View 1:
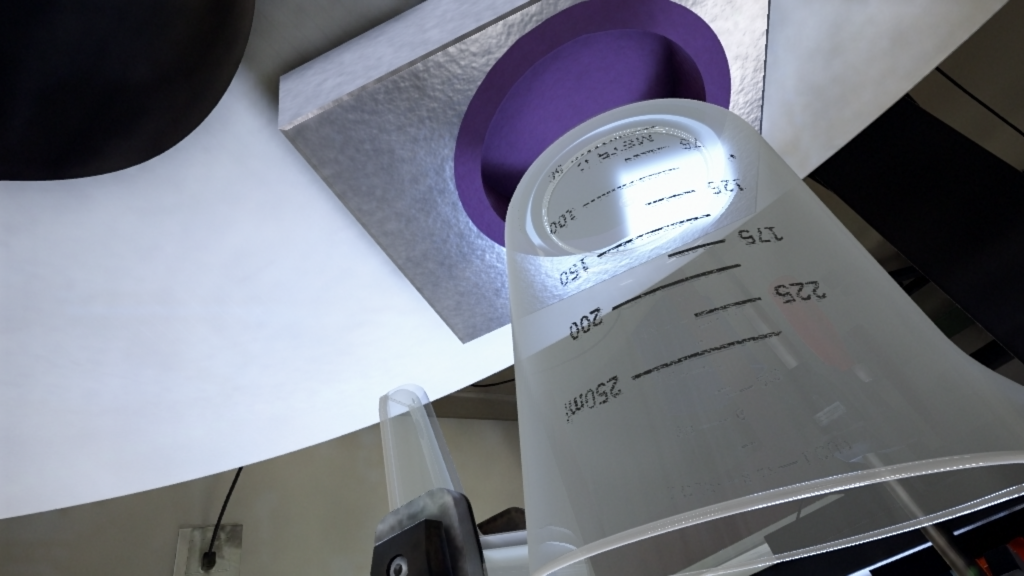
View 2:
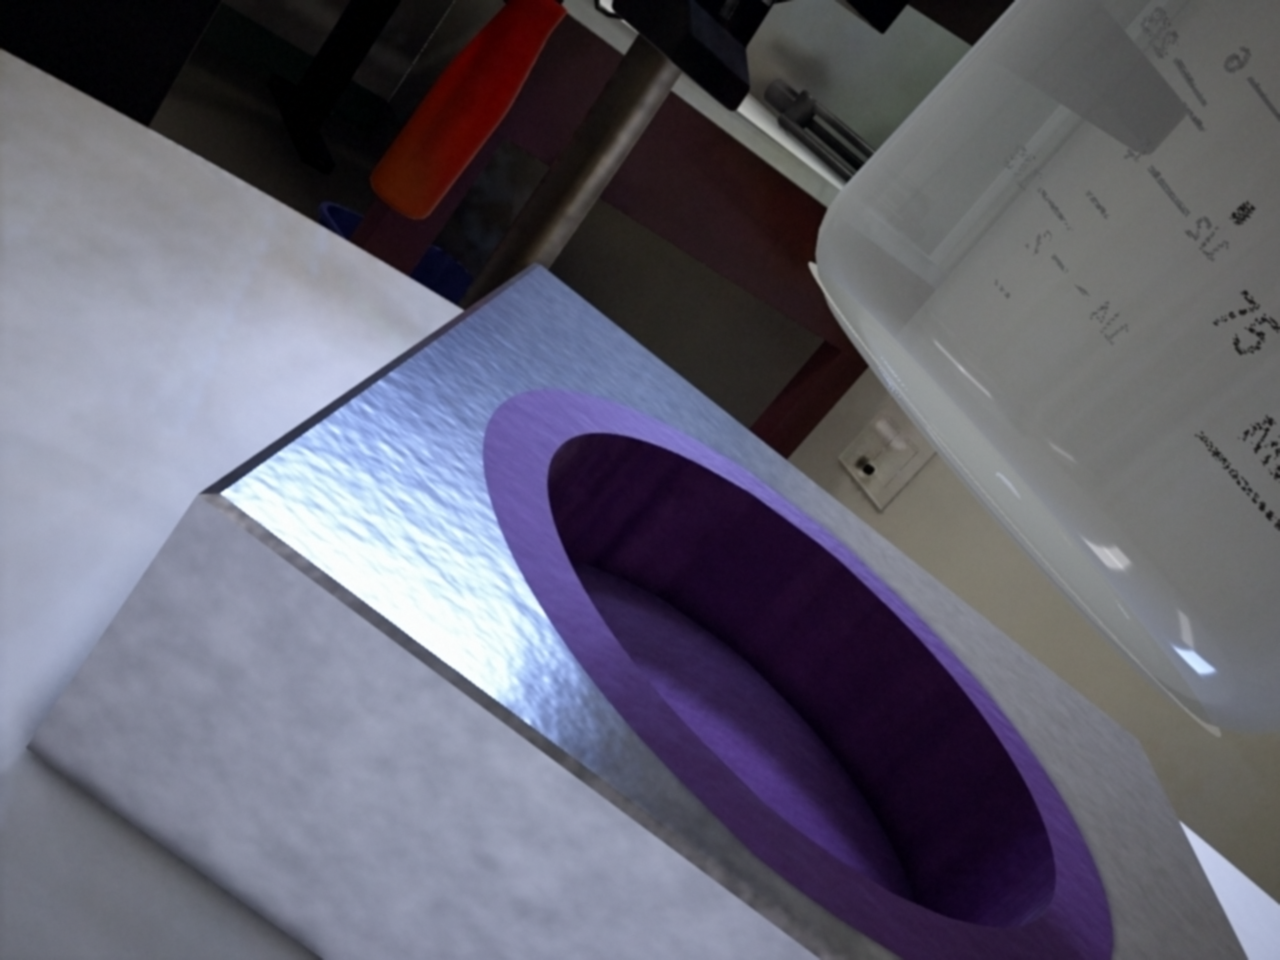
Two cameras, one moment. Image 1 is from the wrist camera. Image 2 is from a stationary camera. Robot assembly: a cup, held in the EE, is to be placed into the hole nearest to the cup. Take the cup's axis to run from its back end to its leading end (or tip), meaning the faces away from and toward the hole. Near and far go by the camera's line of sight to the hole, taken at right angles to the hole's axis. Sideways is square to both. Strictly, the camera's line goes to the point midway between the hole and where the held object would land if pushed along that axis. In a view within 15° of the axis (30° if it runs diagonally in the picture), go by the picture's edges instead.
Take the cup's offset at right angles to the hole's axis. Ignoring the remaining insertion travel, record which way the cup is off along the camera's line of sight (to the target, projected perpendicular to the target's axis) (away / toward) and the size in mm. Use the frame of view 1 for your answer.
Toward, 5.6 mm

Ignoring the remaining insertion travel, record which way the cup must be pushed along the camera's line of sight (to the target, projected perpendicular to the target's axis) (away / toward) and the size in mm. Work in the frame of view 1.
Away, 5.6 mm

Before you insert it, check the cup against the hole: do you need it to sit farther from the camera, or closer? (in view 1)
Farther

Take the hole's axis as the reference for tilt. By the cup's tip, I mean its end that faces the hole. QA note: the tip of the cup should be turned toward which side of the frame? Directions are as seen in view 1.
Left

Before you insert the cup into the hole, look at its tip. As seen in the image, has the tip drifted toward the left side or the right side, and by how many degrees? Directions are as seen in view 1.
The right side, 8.6 degrees

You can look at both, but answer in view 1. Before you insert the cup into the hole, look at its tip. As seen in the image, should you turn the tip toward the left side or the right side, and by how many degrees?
The left side, 8.6 degrees
